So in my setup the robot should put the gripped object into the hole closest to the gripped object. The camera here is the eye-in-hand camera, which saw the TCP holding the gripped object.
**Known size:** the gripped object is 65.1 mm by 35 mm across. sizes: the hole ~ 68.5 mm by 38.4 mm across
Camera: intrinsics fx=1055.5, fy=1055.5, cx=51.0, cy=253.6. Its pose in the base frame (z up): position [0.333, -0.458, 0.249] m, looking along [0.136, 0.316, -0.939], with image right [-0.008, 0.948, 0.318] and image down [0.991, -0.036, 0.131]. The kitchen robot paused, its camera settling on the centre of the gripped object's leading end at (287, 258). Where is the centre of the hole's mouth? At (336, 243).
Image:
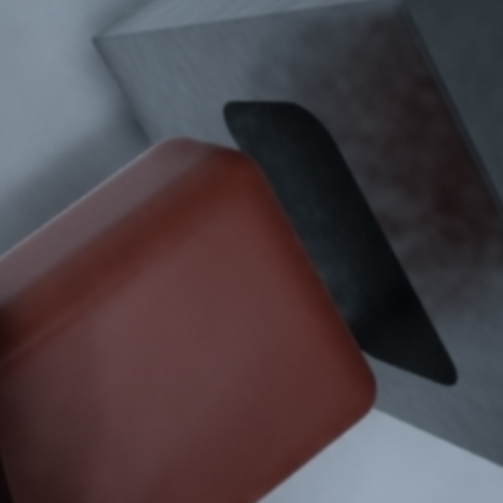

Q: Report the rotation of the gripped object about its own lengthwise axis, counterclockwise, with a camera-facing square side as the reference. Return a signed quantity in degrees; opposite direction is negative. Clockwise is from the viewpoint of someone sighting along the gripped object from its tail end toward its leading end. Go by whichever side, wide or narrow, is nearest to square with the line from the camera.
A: -29
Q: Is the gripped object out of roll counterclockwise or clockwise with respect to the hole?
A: Clockwise
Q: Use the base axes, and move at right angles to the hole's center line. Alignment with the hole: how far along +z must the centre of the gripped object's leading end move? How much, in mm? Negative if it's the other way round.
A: 2
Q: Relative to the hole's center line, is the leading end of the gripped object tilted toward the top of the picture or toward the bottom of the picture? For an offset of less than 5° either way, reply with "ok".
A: ok
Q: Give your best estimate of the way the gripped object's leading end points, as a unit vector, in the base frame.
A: [-0.57, 0.82, 0.05]
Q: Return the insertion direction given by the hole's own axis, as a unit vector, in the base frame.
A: [-0.56, 0.83, 0.00]
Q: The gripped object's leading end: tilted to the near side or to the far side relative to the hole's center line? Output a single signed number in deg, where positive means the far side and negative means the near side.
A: -3
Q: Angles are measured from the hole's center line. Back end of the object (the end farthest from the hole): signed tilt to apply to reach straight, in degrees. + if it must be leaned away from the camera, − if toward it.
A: -3°
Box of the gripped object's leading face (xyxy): [190, 132, 388, 387]
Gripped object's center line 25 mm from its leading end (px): (190, 332)
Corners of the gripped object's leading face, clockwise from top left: (190, 132), (257, 148), (388, 387), (312, 346)
